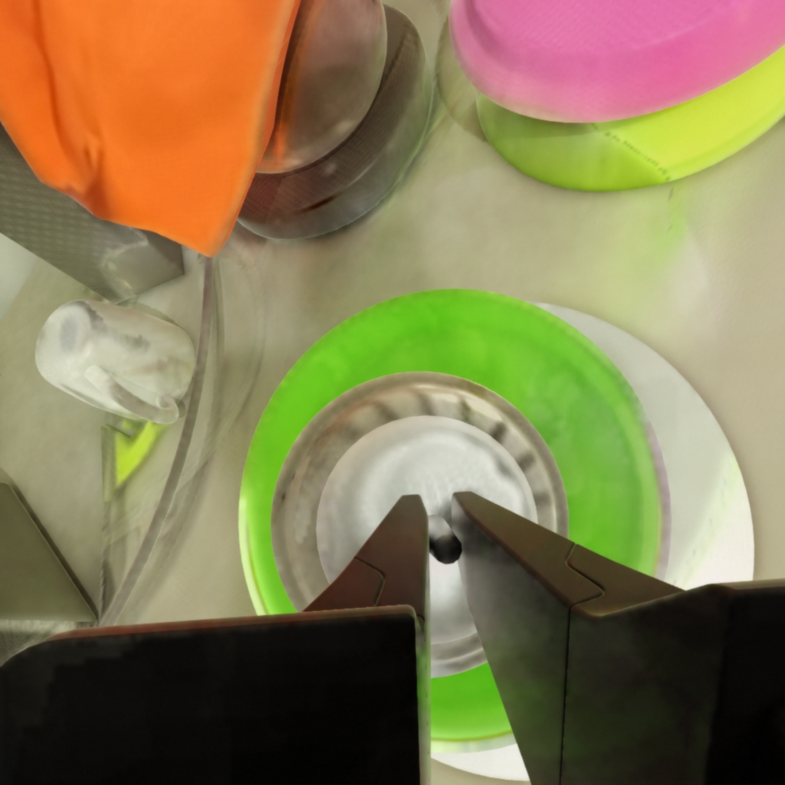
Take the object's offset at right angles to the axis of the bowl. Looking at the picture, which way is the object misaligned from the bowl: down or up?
Down
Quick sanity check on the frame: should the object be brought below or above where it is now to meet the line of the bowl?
Above
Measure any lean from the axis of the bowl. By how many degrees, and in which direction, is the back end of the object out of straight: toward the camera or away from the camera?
26°, toward the camera
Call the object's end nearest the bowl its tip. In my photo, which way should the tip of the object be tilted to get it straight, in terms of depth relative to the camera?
Toward the camera
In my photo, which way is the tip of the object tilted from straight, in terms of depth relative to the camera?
Away from the camera
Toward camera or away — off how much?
16.1 mm toward the camera.
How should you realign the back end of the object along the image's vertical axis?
Tilt it up
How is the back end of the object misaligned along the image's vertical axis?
Tilted down
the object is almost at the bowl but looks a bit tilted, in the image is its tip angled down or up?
its tip is angled up.
